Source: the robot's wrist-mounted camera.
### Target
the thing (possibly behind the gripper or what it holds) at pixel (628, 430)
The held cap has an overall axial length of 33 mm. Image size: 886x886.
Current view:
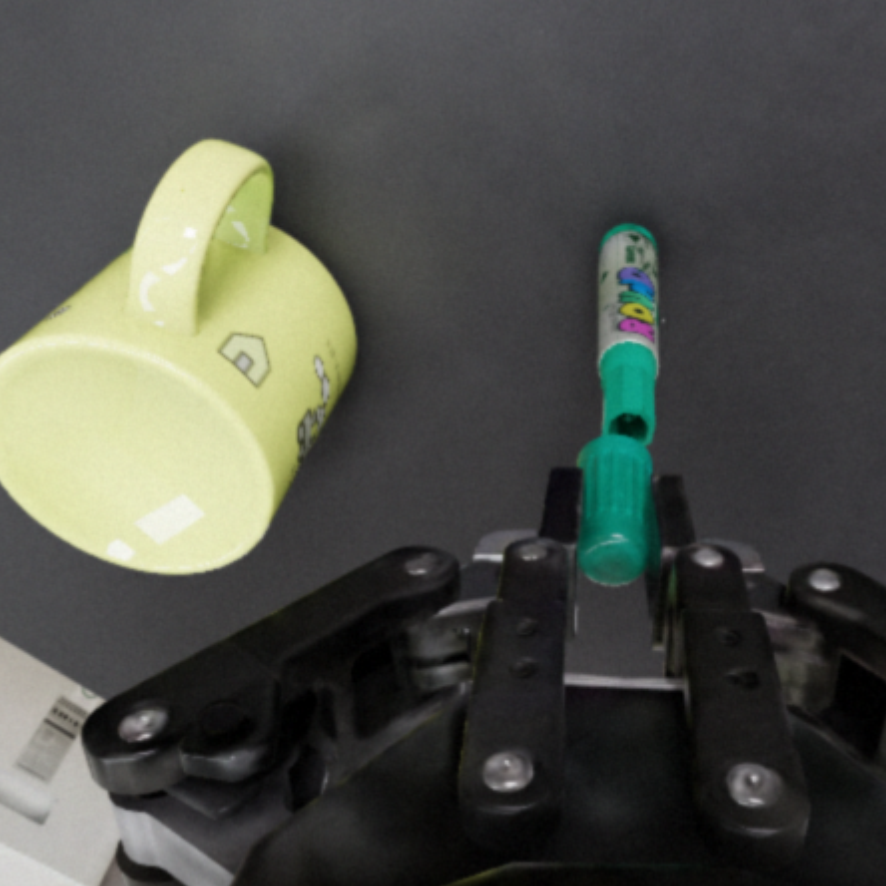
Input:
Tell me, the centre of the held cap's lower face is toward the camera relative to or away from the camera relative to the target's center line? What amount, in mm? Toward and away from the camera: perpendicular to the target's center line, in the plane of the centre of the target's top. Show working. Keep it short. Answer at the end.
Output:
Leading end at (613, 465), target at (628, 430)
Gap along the axis ≈ 13.7 mm
Pushed straight on, it lands at (614, 432)
Its miss has a component of 1.8 px away from the camera
Scale that way ≈ 3.53 px/mm
Offset = 1.8 / 3.53 = 0.5 mm
Answer: away, 0.5 mm

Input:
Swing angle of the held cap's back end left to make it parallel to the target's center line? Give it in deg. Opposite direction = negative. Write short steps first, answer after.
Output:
Leading end at (613, 465)
30 mm back along its center line: (612, 555)
If it were straight, that would be at (612, 551)
The difference has a component of 0.1 px left
At about 5.0 px/mm, that's 0.1 / 5.0 = 0.0 mm
Its back end leans asin(0.0 / 30) = 0° that way
Answer: 0

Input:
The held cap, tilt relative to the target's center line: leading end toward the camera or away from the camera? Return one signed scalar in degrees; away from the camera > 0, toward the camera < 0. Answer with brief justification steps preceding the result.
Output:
If it were straight, the held cap would be seen about 35° from end-on
It's seen about 37° from end-on
Its back end leans 37 - 35 = 2° away from the camera, so its leading end points toward the camera
Answer: -2
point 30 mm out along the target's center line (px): (628, 507)
